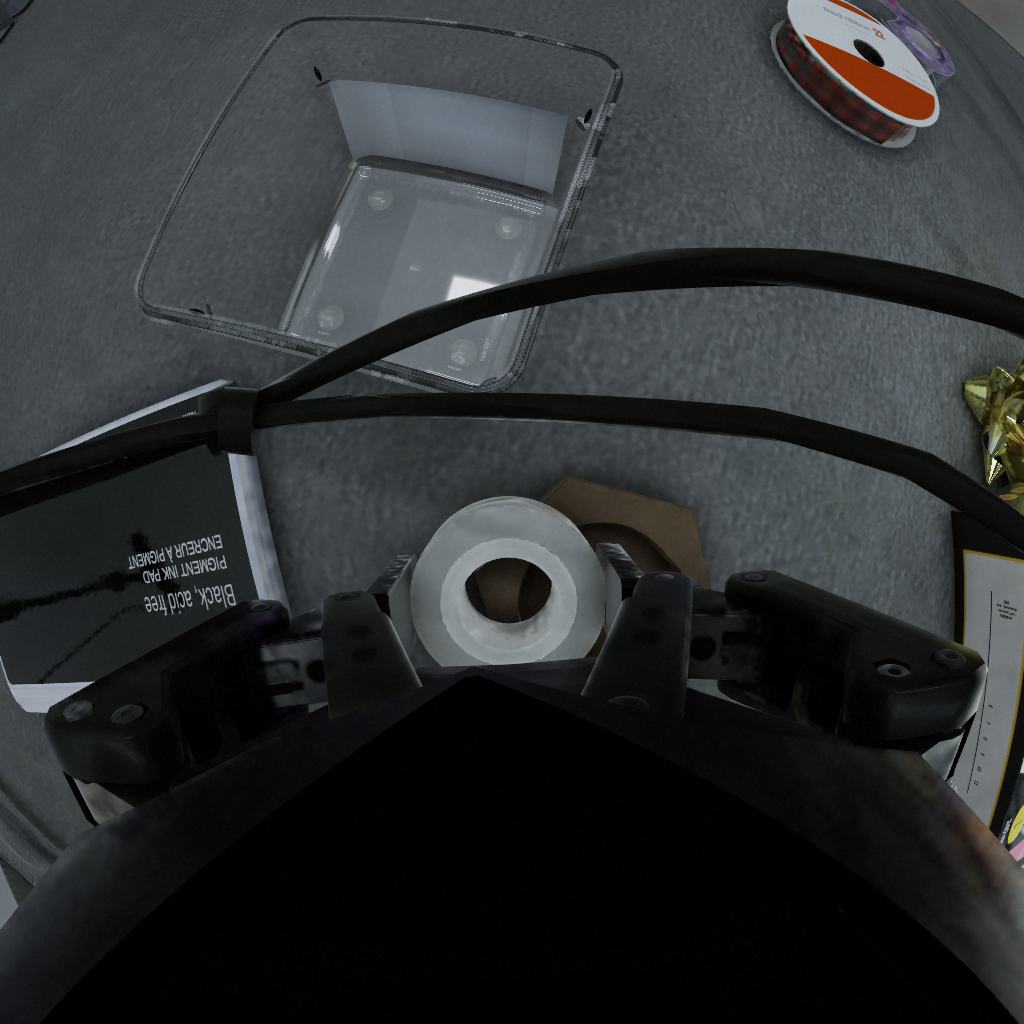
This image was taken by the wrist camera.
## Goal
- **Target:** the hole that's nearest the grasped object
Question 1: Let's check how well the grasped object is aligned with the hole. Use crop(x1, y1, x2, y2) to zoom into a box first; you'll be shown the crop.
crop(160, 320, 700, 860)
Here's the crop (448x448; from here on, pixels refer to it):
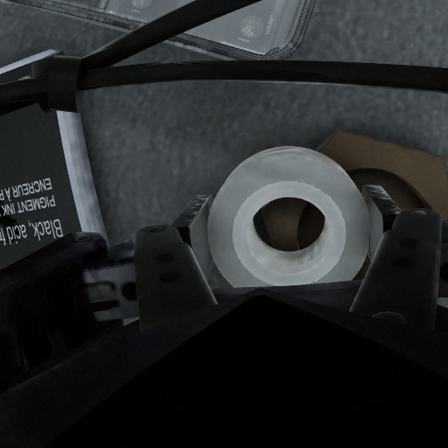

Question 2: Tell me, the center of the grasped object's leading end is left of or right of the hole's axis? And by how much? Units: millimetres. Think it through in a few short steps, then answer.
Leading end at [291, 218], hole at [368, 235]
Gap along the axis ≈ 8.2 mm
Pushed straight in, it lands at [291, 213]
Its miss has a component of 77.3 px left
Scale that way ≈ 2.56 px/mm
Offset = 77.3 / 2.56 = 30.2 mm
So: Left, 30.2 mm

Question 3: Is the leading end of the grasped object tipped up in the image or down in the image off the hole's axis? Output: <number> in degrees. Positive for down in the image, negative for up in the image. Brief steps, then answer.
Leading end at [291, 218]
10 mm back along its center line: [292, 226]
If it were straight, that would be at [292, 224]
The difference has a component of 2.6 px down in the image
At about 2.84 px/mm, that's 2.6 / 2.84 = 0.9 mm
Its rear end leans asin(0.9 / 10) = 5° that way, so its leading end points up in the image
So: -5

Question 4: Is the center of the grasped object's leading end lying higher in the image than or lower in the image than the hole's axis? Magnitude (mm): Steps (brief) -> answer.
Leading end at [291, 218], hole at [368, 235]
Gap along the axis ≈ 8.2 mm
Pushed straight in, it lands at [291, 213]
Its miss has a component of 23.3 px up in the image
Scale that way ≈ 2.51 px/mm
Offset = 23.3 / 2.51 = 9.3 mm
So: Higher, 9.3 mm

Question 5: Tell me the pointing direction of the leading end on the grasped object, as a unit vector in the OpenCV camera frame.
[-0.01, -0.16, 0.99]

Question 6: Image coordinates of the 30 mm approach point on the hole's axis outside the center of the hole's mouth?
[385, 258]

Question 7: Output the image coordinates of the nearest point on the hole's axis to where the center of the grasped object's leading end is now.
[372, 241]
